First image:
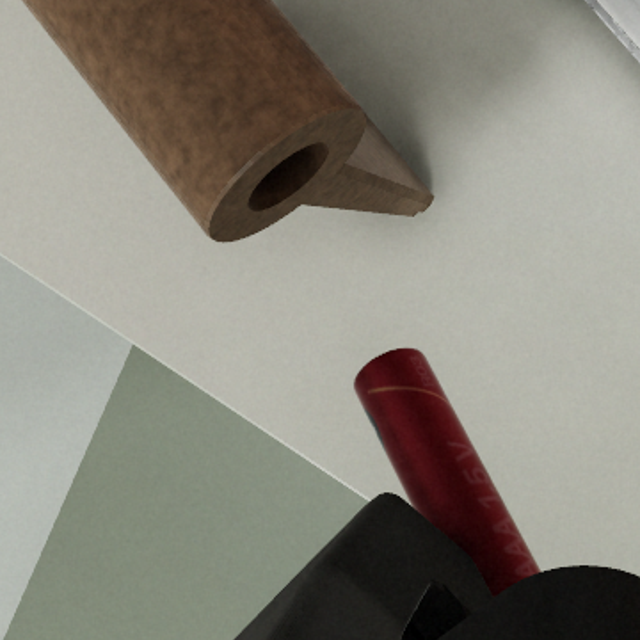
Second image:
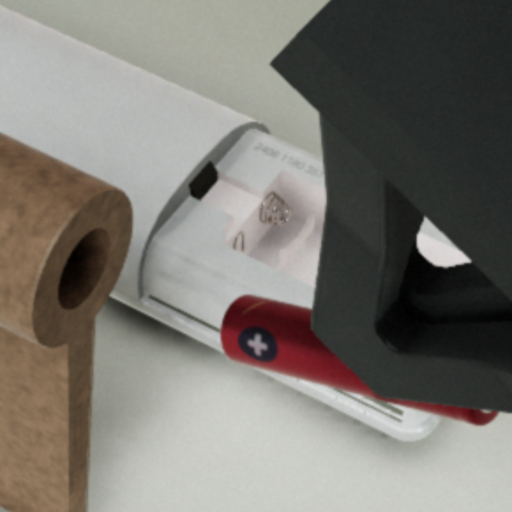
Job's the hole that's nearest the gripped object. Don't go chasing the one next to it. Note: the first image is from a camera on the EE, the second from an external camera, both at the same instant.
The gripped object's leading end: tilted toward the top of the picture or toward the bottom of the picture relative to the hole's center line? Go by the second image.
down
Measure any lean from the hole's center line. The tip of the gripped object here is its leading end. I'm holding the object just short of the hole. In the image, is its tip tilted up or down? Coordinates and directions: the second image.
Down
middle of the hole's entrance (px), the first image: [288, 177]
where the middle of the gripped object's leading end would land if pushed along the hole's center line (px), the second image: [70, 246]
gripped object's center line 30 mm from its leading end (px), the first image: [488, 563]
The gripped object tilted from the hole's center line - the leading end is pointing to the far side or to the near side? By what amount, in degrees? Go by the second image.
far side, 19 degrees
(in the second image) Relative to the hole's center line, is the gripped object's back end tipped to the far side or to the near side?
near side
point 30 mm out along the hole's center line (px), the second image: [248, 349]
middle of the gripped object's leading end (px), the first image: [384, 363]
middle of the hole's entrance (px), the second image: [84, 269]
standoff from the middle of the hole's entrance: 0.0294 m
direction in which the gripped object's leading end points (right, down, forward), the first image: [-0.41, -0.78, 0.47]
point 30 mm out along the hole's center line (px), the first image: [425, 346]
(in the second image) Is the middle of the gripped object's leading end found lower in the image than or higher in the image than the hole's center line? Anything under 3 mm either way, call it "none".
none
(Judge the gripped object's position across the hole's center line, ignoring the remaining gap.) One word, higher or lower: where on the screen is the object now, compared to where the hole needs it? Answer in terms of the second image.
higher
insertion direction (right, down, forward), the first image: [-0.62, -0.77, 0.18]
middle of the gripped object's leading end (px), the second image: [234, 326]
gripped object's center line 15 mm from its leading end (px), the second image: [316, 346]
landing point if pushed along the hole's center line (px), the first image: [246, 191]
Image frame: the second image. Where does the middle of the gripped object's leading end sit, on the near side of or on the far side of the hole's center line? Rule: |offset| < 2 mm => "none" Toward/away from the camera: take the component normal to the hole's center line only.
near side
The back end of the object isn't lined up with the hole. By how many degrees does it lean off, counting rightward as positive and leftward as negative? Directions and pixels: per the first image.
-10°
